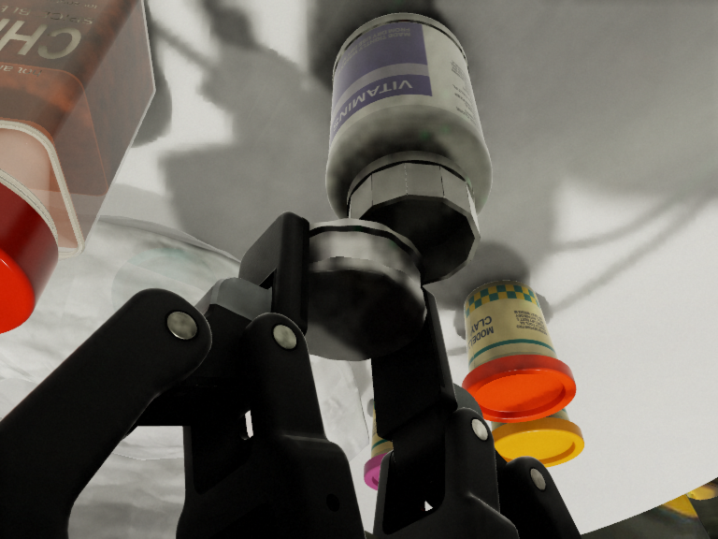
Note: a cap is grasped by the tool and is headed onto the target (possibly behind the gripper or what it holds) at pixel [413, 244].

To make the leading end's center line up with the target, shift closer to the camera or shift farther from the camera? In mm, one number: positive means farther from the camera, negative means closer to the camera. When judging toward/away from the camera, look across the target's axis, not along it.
-6.8
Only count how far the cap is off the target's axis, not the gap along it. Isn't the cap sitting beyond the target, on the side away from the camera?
Yes
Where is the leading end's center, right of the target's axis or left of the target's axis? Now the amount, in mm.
Left, 16.9 mm
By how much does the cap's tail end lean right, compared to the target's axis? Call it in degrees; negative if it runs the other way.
-1
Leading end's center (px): [348, 273]
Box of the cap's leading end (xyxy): [272, 218, 424, 318]
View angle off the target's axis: 46°
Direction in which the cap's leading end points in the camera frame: [0.02, -0.75, 0.66]
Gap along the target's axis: 3.4 mm
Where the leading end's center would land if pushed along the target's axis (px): [348, 264]
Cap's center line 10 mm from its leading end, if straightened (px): [347, 304]
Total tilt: 1°
